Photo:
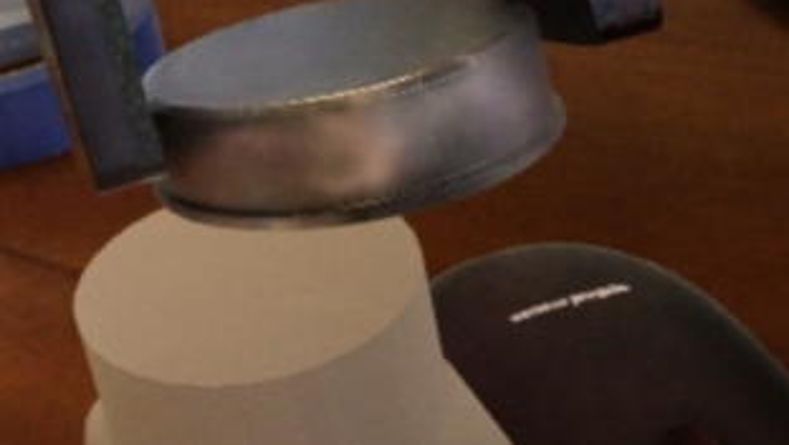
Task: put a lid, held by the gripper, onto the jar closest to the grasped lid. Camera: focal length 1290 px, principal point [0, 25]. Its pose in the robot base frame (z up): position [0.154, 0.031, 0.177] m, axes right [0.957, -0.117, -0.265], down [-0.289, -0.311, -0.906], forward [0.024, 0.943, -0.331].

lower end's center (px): [350, 147]
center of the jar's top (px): [241, 272]
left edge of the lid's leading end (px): [151, 188]
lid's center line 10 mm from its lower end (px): [330, 60]
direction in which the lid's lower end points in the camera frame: [0.26, 0.95, 0.17]
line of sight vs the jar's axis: 58°
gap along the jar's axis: 8.9 mm
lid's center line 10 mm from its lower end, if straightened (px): [334, 65]
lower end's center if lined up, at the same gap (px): [224, 201]
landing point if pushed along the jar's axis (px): [364, 218]
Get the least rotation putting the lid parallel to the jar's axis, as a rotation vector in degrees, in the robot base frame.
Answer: [9, -1, 0]
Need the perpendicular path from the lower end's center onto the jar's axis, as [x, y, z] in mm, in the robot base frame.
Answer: [-15.3, -3.1, 0.0]
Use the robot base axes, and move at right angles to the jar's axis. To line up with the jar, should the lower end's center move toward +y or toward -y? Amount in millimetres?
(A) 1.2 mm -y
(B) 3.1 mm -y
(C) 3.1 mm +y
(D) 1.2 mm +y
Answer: B
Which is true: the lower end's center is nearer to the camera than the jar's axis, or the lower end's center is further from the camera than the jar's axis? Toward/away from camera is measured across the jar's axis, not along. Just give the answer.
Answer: further
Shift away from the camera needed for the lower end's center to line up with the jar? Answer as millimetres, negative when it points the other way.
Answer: -6.4
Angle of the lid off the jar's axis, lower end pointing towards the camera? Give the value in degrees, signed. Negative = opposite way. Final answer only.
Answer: 9
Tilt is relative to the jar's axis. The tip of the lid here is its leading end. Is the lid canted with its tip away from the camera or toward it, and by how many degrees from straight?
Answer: Tip toward the camera, 9°
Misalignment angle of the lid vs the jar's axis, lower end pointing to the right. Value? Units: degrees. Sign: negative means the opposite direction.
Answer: 1
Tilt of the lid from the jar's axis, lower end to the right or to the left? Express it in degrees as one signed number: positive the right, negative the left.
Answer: 1
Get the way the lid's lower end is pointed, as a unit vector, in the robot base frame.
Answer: [-0.02, -0.16, -0.99]
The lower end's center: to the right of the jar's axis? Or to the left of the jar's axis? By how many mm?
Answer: 14.2 mm right
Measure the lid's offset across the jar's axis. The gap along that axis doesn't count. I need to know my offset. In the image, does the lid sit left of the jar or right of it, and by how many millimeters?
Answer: Right of it, 14.2 mm
